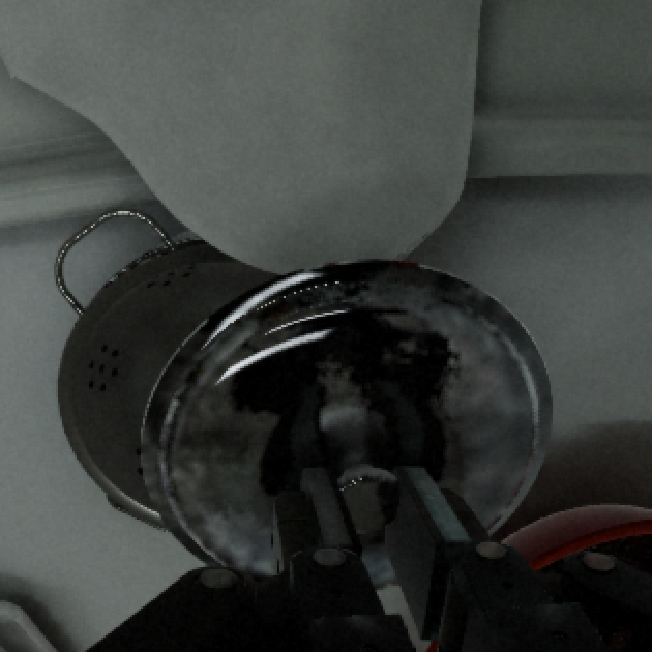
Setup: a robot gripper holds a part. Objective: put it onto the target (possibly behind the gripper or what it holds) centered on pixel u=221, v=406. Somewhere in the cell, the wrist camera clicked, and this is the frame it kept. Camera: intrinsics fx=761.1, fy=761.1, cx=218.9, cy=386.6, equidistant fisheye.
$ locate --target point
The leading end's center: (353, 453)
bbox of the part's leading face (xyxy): [140, 259, 550, 594]
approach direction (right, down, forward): [0.03, -0.45, 0.89]
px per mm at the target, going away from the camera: 2.9
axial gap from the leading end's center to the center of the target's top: 53 mm
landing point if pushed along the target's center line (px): (329, 357)
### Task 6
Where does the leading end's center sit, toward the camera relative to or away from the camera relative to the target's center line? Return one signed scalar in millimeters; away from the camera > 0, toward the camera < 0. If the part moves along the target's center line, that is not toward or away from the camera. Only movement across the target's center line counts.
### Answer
-13
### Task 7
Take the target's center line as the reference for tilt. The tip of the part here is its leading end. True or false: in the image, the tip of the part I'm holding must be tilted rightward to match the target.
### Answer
True
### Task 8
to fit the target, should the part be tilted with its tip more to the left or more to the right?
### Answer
right
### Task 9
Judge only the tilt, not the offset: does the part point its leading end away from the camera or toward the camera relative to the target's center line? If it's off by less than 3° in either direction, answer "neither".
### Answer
toward
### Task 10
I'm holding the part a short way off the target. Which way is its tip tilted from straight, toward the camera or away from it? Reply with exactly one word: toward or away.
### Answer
toward
